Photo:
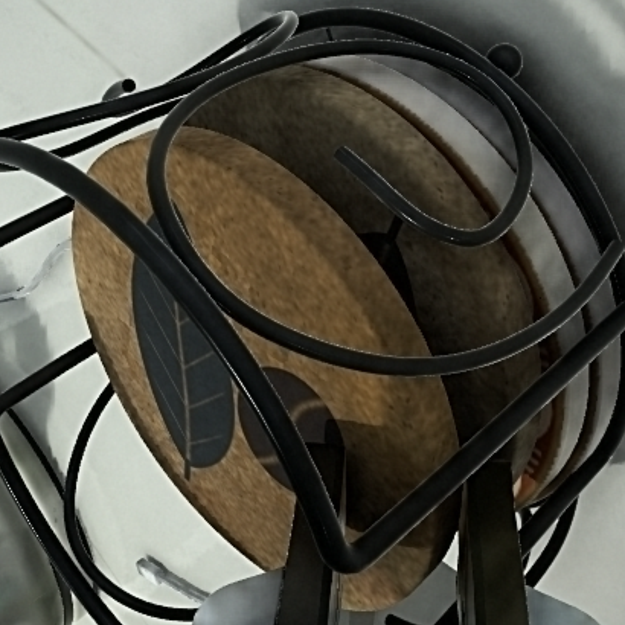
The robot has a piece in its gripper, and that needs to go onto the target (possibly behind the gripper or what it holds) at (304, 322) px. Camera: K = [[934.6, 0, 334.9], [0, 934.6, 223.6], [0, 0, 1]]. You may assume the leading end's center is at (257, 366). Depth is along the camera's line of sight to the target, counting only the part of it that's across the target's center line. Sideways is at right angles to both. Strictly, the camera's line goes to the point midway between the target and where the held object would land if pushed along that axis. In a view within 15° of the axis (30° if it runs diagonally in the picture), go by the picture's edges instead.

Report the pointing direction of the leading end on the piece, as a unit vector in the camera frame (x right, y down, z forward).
[0.68, -0.40, 0.62]
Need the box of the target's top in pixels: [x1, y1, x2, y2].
[149, 75, 516, 538]
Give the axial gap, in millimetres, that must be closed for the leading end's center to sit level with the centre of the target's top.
10.9 mm
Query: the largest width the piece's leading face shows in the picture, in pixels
522
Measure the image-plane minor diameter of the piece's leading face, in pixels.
264
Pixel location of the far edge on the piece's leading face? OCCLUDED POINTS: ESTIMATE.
(169, 422)
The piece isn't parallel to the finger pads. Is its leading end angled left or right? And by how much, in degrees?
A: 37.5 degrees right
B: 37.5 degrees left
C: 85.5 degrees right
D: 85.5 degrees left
A
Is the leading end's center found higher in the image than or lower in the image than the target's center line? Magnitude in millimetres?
2.1 mm lower
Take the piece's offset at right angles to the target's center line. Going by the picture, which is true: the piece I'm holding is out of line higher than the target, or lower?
lower
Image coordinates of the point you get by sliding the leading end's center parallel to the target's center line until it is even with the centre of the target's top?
(297, 340)
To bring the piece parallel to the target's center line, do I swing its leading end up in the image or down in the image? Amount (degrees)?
0.9 degrees down
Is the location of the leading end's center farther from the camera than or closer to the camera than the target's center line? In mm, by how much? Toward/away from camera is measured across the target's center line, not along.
5.8 mm farther
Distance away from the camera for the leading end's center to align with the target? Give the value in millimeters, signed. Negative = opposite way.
-5.8
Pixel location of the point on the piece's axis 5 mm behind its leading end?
(238, 379)
